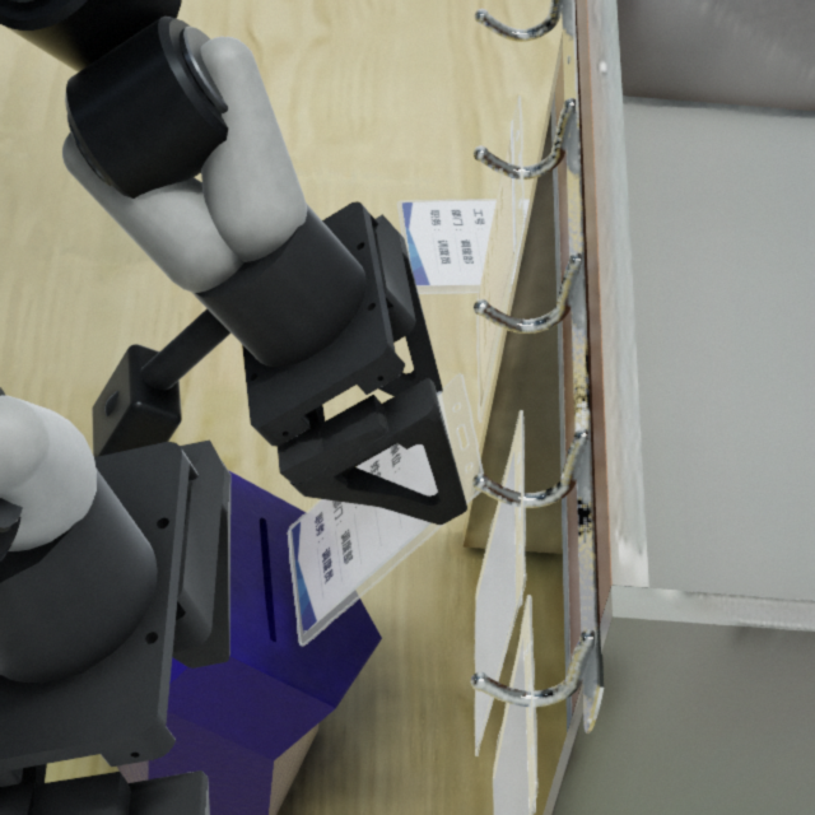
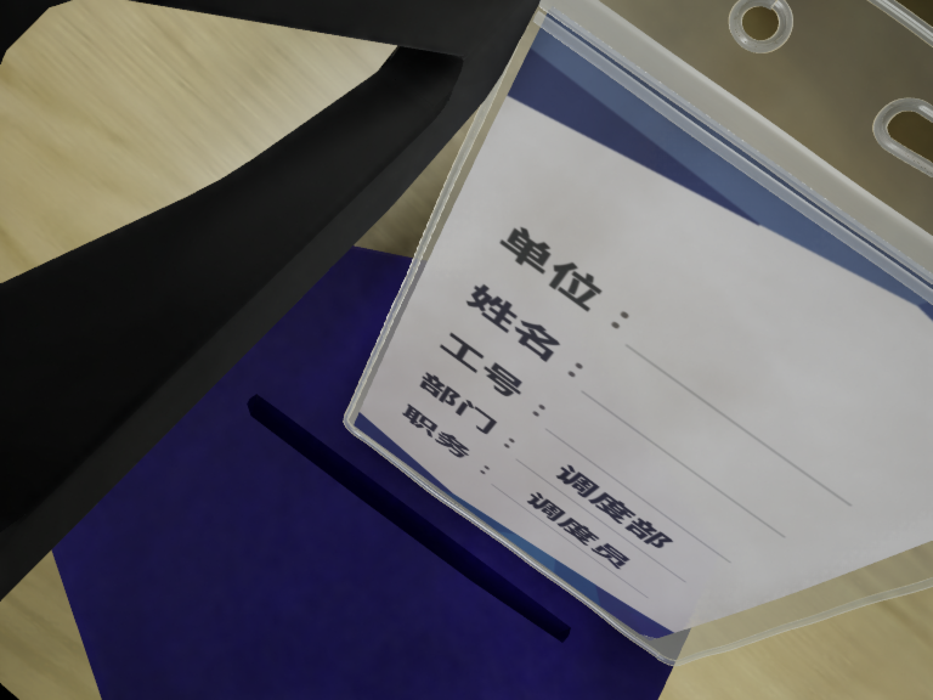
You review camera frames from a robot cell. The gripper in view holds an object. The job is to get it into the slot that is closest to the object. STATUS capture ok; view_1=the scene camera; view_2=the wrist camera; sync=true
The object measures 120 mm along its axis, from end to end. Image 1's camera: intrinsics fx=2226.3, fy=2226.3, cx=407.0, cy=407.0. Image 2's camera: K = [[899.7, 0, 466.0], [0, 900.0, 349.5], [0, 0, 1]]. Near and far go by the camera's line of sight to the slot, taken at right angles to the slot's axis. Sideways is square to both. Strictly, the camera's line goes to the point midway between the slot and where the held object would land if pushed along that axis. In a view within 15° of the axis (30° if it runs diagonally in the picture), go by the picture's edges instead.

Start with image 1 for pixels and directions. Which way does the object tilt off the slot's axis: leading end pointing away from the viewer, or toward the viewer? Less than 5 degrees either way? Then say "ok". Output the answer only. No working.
ok
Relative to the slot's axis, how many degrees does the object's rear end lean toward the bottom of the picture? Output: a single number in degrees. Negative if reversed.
1
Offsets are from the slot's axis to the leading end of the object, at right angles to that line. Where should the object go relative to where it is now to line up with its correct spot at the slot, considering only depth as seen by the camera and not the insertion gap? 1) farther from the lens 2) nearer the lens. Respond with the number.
1
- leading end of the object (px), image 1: [292, 587]
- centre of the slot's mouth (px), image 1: [267, 577]
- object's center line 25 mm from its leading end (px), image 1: [329, 555]
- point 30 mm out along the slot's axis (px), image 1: [308, 539]
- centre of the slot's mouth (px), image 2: [406, 519]
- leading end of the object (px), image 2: [503, 544]
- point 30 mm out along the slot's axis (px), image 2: [447, 471]
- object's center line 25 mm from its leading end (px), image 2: [553, 503]
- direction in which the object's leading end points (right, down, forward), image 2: [-0.29, 0.44, 0.85]
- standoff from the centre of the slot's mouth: 14.3 mm
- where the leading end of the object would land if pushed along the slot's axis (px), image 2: [479, 561]
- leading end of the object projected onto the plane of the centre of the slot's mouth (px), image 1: [272, 605]
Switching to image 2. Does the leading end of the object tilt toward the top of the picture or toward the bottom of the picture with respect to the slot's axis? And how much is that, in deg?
1 degree down
